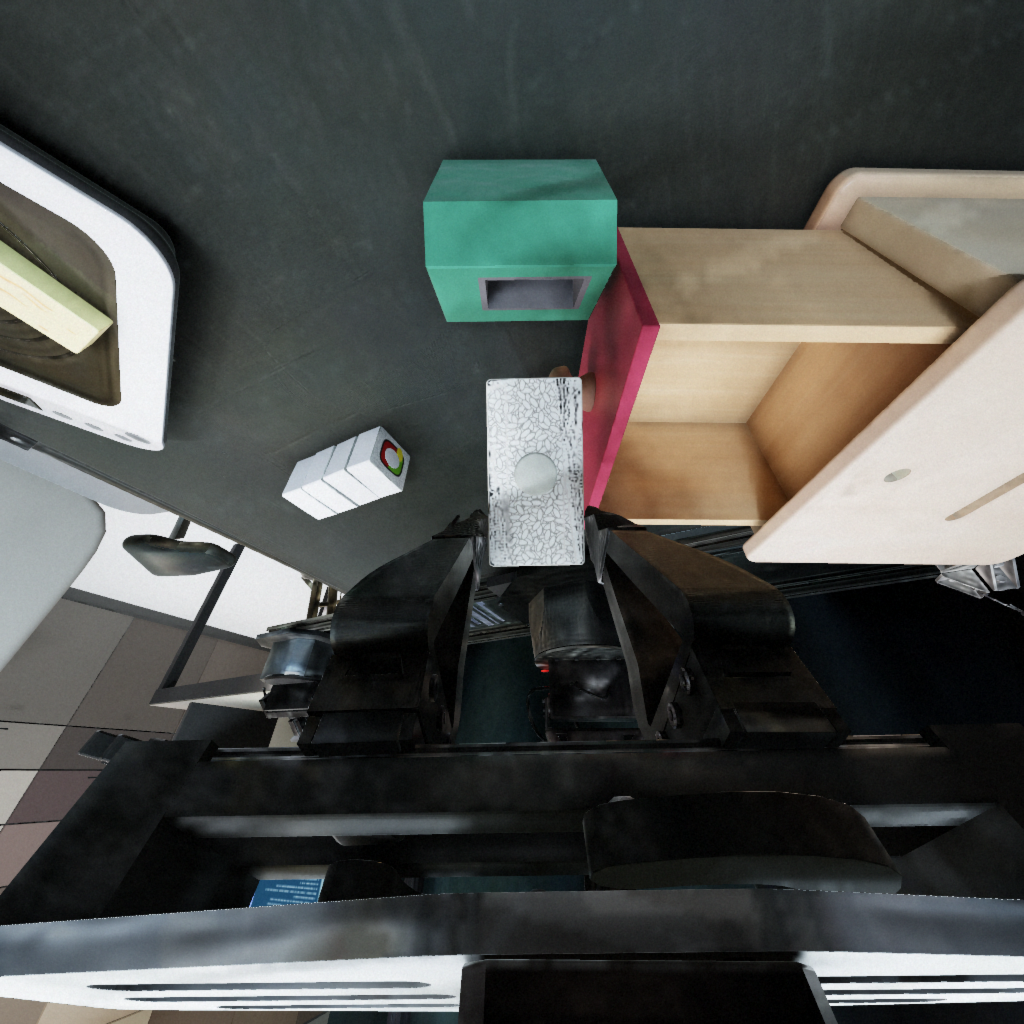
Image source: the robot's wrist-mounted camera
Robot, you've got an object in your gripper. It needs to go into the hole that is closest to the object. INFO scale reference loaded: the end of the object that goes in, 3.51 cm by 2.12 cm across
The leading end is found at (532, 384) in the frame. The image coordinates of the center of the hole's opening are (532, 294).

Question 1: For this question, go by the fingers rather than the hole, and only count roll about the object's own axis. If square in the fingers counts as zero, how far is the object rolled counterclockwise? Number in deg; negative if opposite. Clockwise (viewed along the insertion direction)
0

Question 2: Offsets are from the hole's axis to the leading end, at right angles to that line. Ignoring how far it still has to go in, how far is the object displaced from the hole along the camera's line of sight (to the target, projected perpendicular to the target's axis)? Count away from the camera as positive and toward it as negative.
-2.4 mm

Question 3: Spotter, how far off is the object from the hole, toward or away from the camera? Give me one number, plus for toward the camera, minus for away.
+2.4 mm

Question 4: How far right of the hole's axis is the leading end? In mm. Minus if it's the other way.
-0.5

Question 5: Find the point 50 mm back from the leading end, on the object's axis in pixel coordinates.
(534, 511)

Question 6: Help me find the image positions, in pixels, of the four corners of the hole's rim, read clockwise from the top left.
(484, 279), (584, 278), (573, 307), (488, 308)

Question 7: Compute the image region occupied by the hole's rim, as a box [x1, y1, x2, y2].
[484, 278, 584, 308]

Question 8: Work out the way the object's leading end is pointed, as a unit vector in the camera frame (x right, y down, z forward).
[-0.02, -1.00, -0.10]

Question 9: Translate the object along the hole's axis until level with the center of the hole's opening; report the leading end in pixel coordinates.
(531, 291)

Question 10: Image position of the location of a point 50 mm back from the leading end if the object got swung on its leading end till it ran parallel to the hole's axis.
(534, 512)
